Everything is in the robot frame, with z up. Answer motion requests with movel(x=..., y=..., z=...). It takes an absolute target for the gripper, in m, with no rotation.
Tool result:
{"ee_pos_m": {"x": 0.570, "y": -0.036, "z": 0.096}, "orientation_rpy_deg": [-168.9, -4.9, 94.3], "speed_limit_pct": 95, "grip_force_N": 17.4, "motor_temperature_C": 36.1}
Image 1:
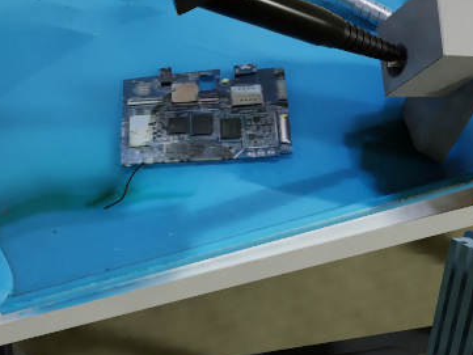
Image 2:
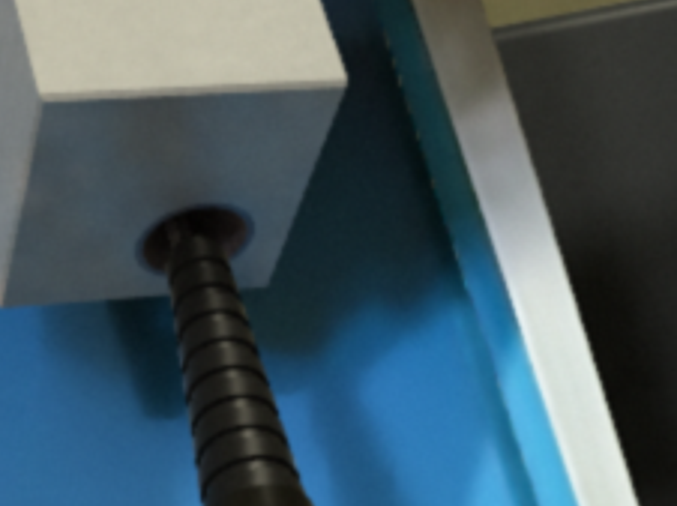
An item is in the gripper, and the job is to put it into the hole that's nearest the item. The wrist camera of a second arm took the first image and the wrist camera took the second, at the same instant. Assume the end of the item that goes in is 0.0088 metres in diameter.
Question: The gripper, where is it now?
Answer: {"x": 0.570, "y": -0.036, "z": 0.096}

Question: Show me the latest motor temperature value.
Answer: 36.1 C
